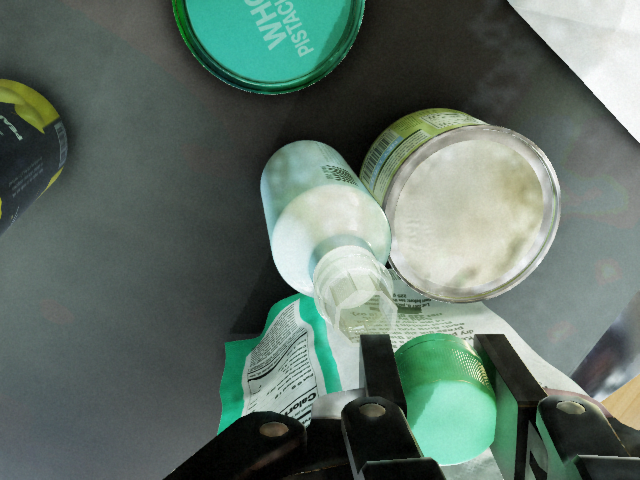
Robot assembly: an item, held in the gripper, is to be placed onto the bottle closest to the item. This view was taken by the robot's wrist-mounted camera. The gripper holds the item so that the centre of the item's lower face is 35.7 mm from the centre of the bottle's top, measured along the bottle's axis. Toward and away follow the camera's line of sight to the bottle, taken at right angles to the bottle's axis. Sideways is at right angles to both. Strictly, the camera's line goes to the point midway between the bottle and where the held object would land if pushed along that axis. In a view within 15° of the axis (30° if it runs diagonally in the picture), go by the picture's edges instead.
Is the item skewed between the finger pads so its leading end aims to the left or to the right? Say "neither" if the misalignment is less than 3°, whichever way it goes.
neither
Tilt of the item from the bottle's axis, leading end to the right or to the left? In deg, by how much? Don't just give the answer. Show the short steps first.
Leading end at [434, 375]
10 mm back along its center line: [440, 398]
If it were straight, that would be at [446, 397]
The difference has a component of 6.1 px to the left
At about 4.21 px/mm, that's 6.1 / 4.21 = 1.4 mm
Its back end leans asin(1.4 / 10) = 8° that way, so its leading end points to the right
Final answer: Right, 8°
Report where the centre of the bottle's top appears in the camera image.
[365, 319]
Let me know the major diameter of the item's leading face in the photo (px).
98 px
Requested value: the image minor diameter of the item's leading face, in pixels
82 px
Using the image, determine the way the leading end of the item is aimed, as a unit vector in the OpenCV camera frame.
[0.01, -0.37, 0.93]
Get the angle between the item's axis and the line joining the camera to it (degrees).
34°
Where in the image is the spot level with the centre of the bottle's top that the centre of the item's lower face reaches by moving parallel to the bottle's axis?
[399, 313]
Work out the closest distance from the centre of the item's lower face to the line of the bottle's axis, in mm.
10.4 mm
